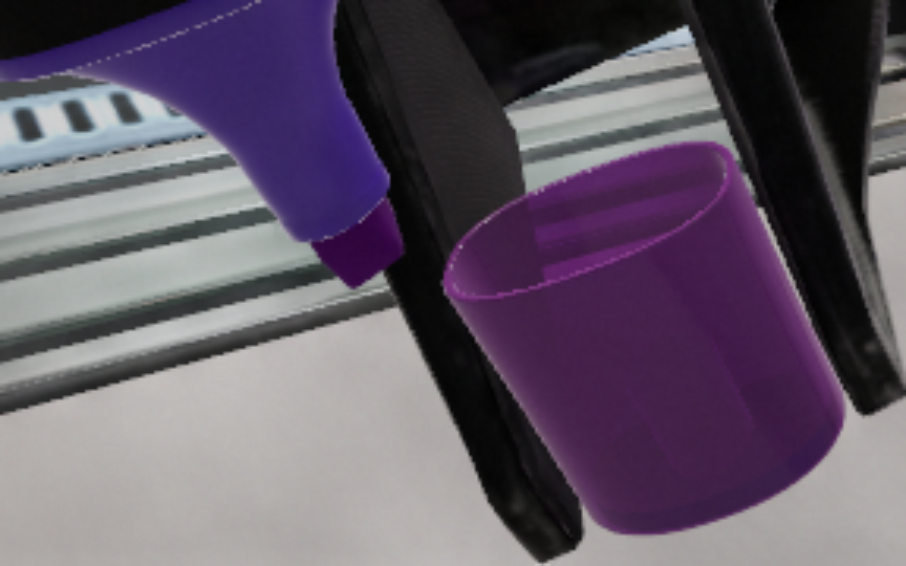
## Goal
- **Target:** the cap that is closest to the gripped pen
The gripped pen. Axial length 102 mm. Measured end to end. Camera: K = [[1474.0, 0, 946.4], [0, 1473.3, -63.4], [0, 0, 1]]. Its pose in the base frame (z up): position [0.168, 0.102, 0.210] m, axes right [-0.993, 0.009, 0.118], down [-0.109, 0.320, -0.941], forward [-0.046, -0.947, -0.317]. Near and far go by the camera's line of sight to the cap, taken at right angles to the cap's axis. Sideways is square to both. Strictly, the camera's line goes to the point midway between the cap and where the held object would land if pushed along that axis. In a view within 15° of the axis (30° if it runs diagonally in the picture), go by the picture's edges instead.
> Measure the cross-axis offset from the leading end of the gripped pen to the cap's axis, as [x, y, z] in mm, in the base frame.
[-6.8, -16.7, 5.8]
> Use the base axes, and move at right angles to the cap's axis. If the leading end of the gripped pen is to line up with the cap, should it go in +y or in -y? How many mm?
16.7 mm -y
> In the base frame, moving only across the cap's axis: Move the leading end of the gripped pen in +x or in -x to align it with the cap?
-x
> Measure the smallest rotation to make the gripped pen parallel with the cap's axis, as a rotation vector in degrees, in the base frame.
[-1, 1, 0]
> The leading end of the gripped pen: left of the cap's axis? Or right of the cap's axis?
left
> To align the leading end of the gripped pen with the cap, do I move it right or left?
right
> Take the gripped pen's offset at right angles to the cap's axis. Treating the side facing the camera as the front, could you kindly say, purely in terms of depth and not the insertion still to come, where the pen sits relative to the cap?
In front of it
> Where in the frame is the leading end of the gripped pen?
[381, 277]
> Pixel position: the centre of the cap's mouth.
[588, 217]
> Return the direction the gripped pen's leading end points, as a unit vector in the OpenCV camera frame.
[0.30, 0.85, 0.43]
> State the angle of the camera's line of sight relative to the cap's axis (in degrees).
60
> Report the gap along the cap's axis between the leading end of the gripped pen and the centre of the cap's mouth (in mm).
11.0
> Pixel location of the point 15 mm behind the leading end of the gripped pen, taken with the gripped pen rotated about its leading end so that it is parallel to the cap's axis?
[278, 117]
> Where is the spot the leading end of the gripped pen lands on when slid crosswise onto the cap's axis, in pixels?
[533, 117]
